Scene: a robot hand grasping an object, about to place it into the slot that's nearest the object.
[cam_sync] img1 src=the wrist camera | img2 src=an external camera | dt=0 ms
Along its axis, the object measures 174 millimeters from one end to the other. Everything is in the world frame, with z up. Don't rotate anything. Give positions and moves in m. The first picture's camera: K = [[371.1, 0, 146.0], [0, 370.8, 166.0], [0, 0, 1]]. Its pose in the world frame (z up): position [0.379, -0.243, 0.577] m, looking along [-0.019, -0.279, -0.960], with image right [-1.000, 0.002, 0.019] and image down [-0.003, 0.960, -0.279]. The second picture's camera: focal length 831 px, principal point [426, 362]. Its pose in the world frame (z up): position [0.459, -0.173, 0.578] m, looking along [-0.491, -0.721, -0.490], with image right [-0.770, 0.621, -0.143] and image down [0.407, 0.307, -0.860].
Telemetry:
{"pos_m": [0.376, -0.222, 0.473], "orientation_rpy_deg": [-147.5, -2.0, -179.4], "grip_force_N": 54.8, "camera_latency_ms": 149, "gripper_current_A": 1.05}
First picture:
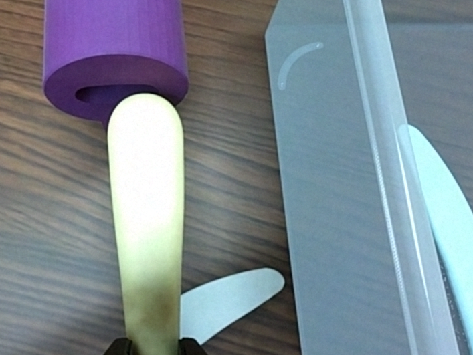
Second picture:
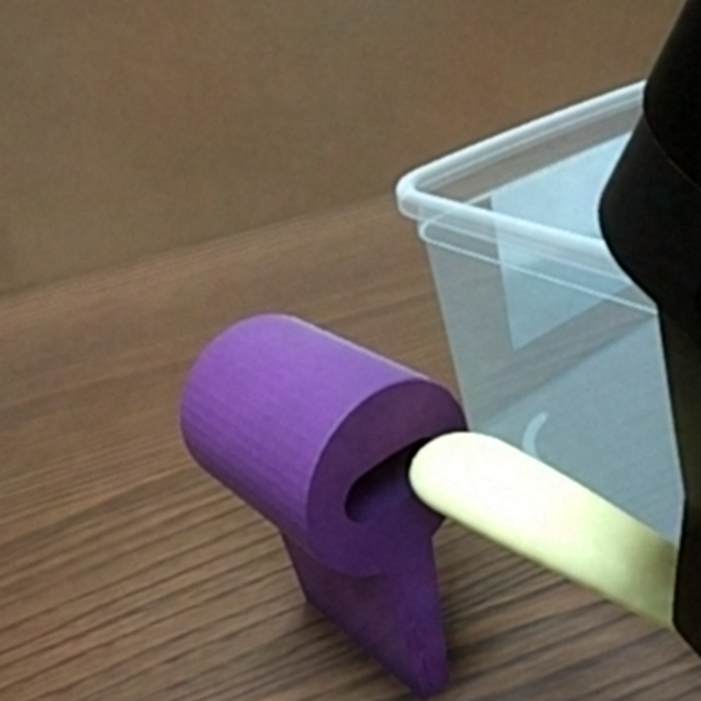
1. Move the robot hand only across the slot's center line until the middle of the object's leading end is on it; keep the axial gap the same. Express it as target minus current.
[0.008, 0.000, -0.003]
